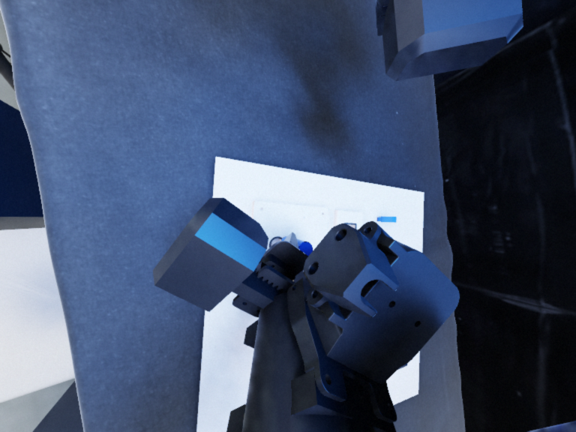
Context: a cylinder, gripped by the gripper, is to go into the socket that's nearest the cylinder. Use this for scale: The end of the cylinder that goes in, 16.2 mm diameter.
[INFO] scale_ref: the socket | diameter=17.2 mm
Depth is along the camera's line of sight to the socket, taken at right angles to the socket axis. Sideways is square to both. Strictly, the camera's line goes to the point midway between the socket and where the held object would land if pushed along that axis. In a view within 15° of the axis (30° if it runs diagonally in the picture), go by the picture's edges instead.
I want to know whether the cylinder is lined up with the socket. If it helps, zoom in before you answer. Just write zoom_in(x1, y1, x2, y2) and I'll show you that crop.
zoom_in(240, 190, 340, 290)
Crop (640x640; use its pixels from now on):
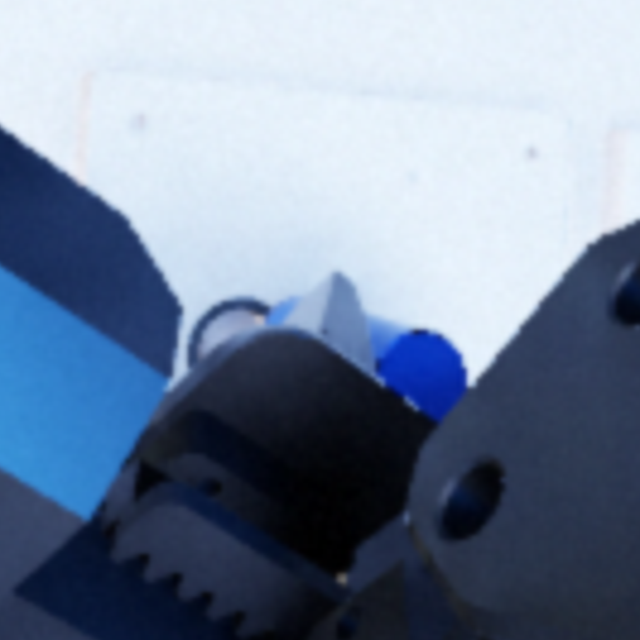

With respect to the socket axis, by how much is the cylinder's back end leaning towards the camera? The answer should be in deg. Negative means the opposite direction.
0.4

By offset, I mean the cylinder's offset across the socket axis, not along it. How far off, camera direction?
3 mm too far from the camera.

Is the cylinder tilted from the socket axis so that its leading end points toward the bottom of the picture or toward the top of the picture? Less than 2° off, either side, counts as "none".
none

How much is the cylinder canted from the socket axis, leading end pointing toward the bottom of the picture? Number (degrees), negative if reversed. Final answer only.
-1.1
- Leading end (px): x=299, y=337
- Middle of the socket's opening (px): x=239, y=351
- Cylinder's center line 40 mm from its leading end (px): x=392, y=371
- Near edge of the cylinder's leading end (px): x=261, y=324
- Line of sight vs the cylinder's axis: 22.9°
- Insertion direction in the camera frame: [-0.38, 0.01, 0.92]

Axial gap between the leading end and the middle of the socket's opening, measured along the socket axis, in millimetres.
Unclear at this size: probably 2 to 28 mm. A closer look would help.
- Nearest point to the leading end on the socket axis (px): x=273, y=364
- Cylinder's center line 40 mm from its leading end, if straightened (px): x=394, y=367
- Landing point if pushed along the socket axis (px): x=263, y=326
